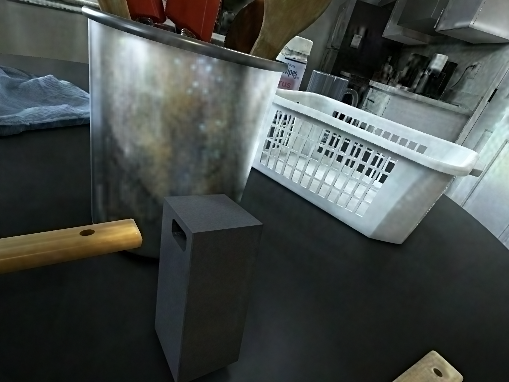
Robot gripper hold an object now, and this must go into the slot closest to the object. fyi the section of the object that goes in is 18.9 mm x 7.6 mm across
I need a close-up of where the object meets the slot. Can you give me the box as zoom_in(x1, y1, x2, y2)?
zoom_in(0, 100, 250, 350)
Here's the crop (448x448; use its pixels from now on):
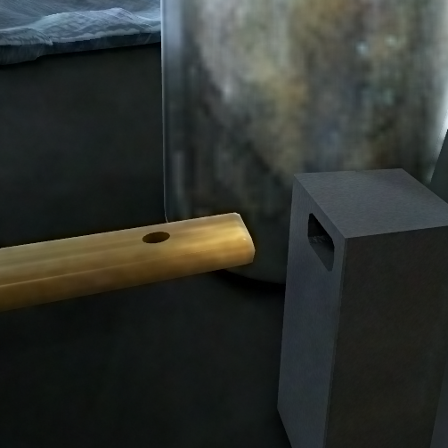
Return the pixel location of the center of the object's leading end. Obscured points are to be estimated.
x=248, y=235
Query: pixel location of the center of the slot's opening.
x=320, y=241
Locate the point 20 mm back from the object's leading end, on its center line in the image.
x=158, y=250
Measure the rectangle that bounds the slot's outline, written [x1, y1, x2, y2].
[307, 213, 334, 271]
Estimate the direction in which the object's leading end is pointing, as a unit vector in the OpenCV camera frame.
[0.84, -0.10, 0.54]
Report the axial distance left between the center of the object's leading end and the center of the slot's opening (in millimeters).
16.4
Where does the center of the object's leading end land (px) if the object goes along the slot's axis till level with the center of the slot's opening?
x=311, y=228
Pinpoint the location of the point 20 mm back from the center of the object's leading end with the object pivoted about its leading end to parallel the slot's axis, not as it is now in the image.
x=157, y=245
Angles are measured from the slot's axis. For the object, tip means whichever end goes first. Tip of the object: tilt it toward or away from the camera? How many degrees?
Away, 2°
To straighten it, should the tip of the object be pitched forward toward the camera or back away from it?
The tip should be pitched back away from the camera.
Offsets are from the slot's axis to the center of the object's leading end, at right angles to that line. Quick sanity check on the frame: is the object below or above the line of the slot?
Above
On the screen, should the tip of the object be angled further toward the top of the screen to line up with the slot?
No
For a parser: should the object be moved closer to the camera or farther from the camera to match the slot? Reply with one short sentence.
It should be moved closer to the camera.
